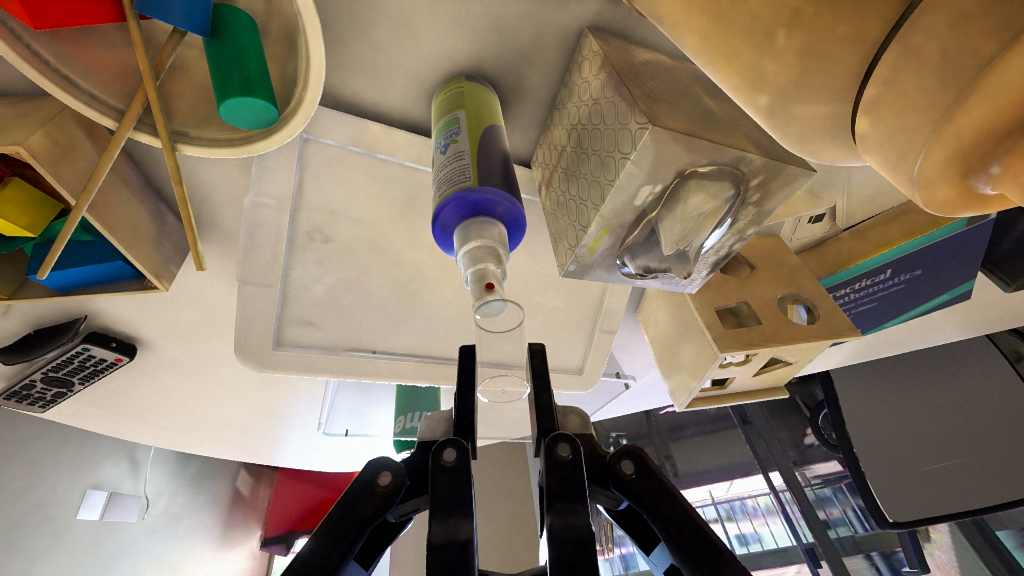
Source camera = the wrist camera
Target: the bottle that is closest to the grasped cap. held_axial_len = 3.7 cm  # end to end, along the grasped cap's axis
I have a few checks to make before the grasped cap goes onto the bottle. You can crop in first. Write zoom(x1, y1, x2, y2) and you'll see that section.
zoom(420, 290, 560, 430)
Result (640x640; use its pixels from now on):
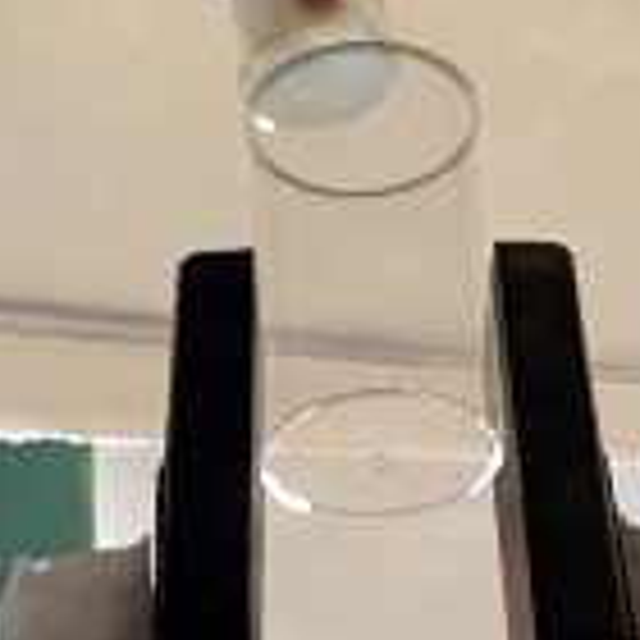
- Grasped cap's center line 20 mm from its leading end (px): (371, 292)
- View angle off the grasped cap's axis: 49°
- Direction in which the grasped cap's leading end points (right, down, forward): [-0.07, -0.71, 0.71]
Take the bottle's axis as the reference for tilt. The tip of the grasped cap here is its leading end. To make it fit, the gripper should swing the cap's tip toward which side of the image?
Left
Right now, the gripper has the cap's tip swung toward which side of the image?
Right
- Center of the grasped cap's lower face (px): (362, 121)
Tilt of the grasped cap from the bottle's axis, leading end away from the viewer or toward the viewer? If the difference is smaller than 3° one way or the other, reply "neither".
Away
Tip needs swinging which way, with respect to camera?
Toward the camera.
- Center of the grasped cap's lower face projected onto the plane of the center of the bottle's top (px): (357, 89)
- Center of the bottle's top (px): (318, 91)
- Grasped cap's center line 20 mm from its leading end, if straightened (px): (386, 302)
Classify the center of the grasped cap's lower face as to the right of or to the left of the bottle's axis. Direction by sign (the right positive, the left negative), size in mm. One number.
3.8
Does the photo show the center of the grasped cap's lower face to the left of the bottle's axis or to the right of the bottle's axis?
Right
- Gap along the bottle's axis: 3.9 mm
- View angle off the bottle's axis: 54°
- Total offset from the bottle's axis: 3.9 mm
